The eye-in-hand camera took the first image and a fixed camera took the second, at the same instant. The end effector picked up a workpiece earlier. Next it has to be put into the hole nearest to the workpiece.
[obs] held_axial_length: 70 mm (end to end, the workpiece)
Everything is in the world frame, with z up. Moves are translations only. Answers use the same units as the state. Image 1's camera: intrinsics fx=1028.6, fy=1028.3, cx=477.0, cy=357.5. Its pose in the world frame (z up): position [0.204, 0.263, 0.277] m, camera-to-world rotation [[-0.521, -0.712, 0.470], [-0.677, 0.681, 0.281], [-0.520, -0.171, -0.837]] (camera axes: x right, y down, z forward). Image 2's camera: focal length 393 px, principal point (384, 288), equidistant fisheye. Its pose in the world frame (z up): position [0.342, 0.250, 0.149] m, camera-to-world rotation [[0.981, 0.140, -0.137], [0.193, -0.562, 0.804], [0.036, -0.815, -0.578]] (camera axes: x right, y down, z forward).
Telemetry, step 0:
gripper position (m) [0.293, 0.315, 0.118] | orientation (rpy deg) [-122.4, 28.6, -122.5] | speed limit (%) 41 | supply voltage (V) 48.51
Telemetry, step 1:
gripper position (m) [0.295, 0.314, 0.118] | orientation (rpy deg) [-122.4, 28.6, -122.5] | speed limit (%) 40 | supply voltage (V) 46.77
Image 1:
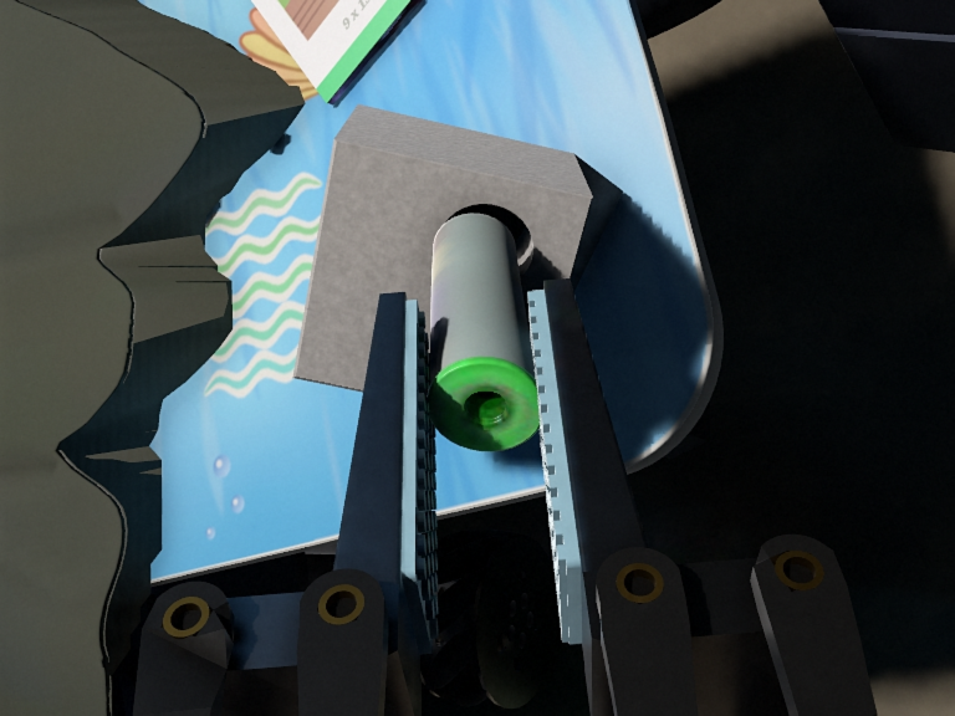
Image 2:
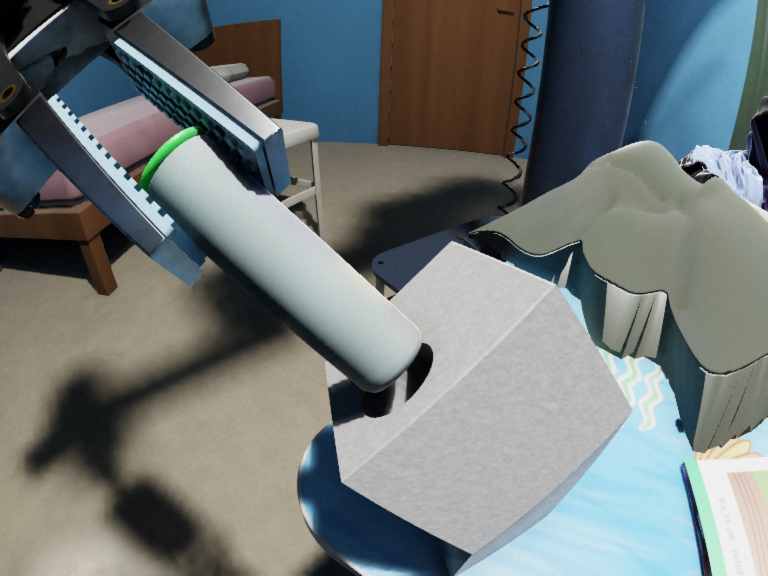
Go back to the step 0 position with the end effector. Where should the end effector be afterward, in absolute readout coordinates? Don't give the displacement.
[0.293, 0.315, 0.118]
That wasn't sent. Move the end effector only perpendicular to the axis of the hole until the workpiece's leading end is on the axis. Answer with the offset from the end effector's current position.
[-0.002, -0.001, -0.002]
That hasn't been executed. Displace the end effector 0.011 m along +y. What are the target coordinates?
[0.295, 0.325, 0.118]
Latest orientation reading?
[-122.4, 28.6, -122.5]
